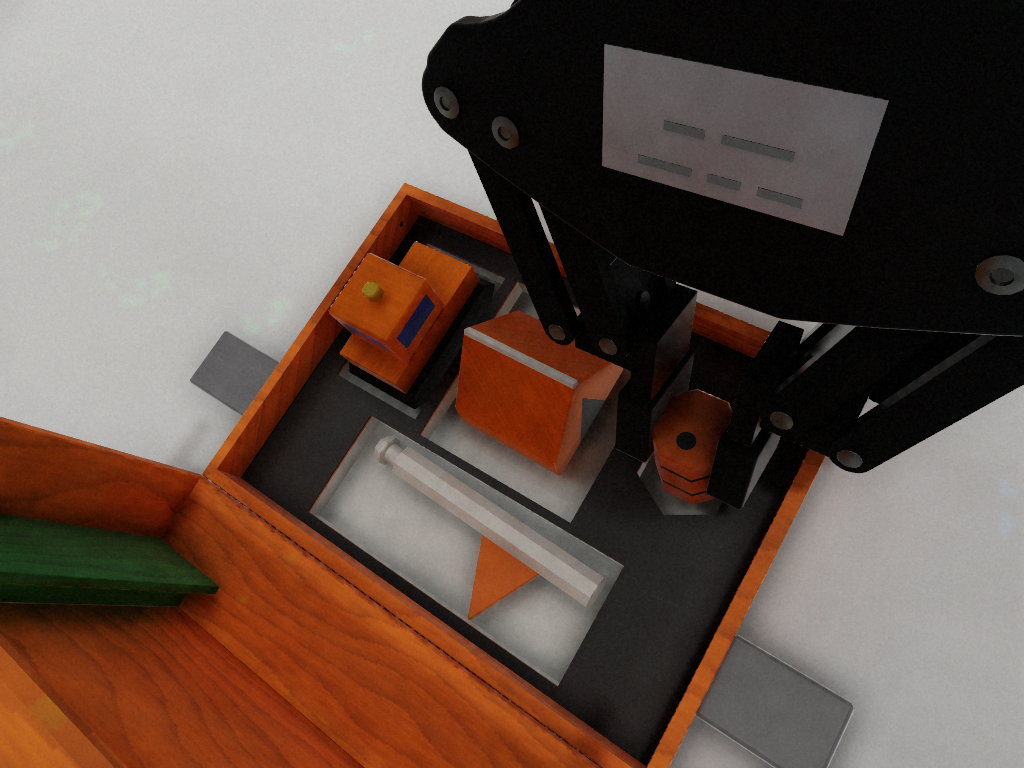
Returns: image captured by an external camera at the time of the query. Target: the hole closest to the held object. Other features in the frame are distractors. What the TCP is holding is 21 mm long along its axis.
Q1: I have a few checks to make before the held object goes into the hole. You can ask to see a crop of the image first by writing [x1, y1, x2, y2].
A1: [600, 360, 800, 560]
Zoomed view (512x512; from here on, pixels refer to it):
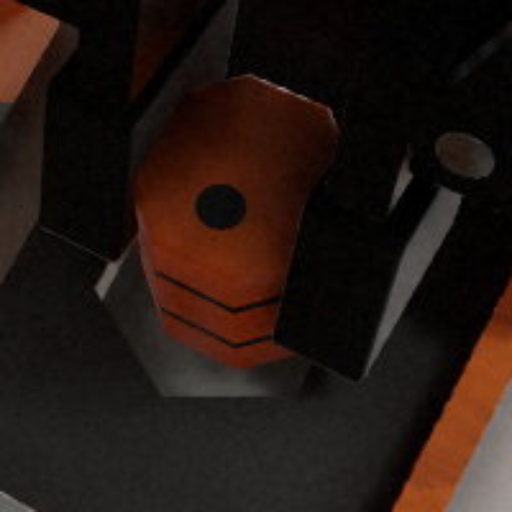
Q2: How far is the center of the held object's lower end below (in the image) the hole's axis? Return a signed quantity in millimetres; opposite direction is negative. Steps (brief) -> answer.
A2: Bottom at [244, 276], hole at [222, 285]
Gap along the axis ≈ 1.6 mm
Pushed straight in, it lands at [244, 281]
Its miss has a component of 3.0 px toward the top of the picture
Scale that way ≈ 12.01 px/mm
Offset = 3.0 / 12.01 = 0.2 mm
Answer: -0.2
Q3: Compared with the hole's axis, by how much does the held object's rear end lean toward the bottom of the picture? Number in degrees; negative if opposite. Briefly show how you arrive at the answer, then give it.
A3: Bottom at [244, 276]
20 mm back along its center line: [240, 177]
If it were straight, that would be at [244, 210]
The difference has a component of 33.3 px toward the top of the picture
At about 13.62 px/mm, that's 33.3 / 13.62 = 2.4 mm
Its rear end leans asin(2.4 / 20) = 7° that way, so its bottom points toward the bottom of the picture
Answer: -7
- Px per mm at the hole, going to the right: 12.6
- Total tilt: 7°
